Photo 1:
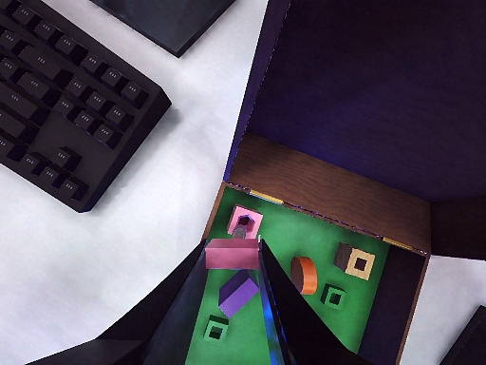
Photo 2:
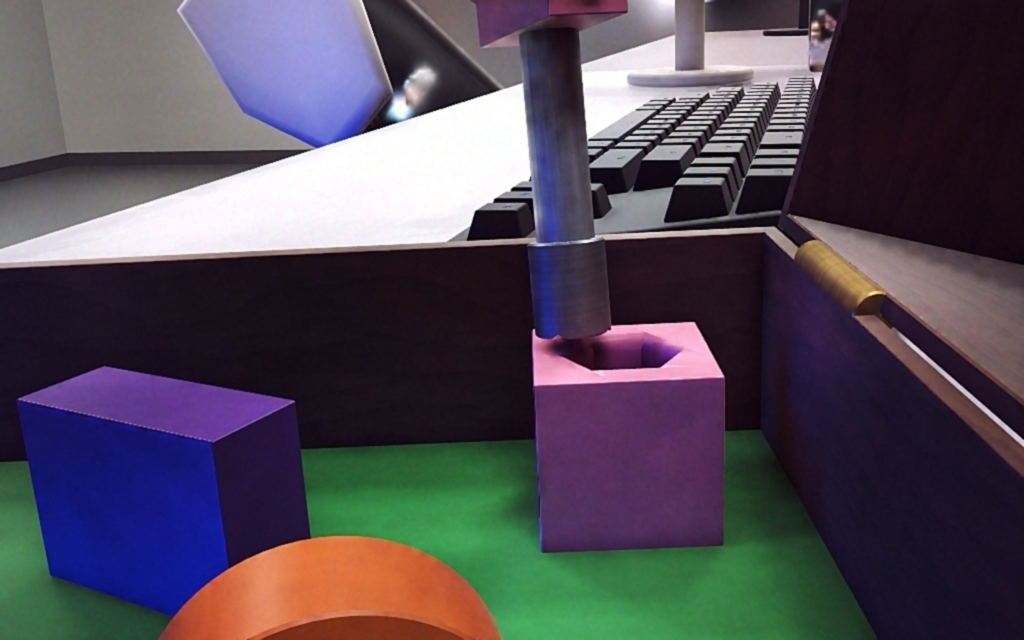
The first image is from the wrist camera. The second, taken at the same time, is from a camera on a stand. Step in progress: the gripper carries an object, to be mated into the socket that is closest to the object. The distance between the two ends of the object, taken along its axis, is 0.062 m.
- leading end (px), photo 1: (240, 230)
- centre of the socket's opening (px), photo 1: (245, 224)
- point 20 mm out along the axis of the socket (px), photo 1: (248, 229)
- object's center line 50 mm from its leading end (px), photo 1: (234, 250)
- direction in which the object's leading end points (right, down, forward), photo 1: [0.05, 0.03, 1.00]
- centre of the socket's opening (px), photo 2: (620, 350)
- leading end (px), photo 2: (573, 333)
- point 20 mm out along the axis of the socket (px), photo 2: (617, 216)
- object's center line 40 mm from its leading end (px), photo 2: (550, 60)
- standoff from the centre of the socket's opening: 2.1 mm
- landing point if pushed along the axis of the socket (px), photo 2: (574, 346)
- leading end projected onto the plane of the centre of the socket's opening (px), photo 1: (239, 230)
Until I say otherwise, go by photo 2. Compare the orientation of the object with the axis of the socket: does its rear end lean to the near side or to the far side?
far side
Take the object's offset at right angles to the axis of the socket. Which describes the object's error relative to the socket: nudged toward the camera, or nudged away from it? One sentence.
It's nudged away from the camera.
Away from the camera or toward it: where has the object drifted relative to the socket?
Away from it
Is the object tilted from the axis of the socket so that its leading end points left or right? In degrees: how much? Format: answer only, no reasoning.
right, 3°
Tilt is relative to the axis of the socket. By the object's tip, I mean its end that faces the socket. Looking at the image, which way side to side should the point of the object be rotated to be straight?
Left
